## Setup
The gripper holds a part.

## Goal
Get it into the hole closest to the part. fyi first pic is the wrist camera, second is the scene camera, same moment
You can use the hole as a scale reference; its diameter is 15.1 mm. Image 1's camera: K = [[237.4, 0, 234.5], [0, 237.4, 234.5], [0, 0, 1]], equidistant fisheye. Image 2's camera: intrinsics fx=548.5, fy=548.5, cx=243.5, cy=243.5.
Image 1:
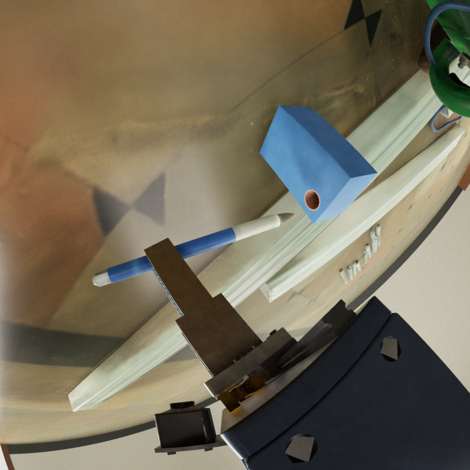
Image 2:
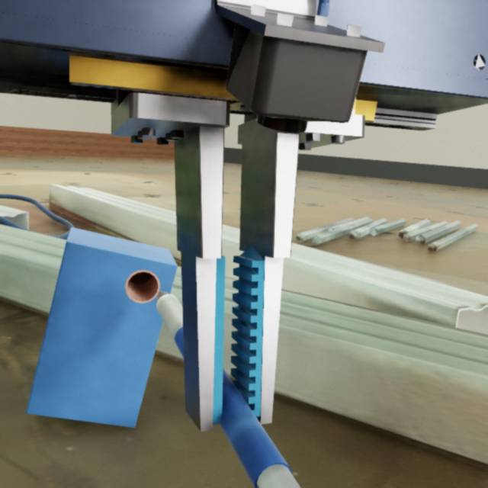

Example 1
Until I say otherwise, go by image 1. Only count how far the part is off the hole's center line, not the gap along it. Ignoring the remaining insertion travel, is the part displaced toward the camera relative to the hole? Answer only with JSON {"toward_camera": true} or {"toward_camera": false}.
{"toward_camera": false}
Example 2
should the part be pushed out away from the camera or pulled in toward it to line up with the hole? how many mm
pulled in toward the camera, 3.2 mm
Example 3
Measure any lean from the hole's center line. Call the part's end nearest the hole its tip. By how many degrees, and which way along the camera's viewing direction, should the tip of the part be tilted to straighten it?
8° away from the camera
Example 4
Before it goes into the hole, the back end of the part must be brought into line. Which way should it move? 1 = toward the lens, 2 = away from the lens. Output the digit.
1
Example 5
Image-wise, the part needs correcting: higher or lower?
Higher
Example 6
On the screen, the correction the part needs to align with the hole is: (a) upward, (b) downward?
(a) upward
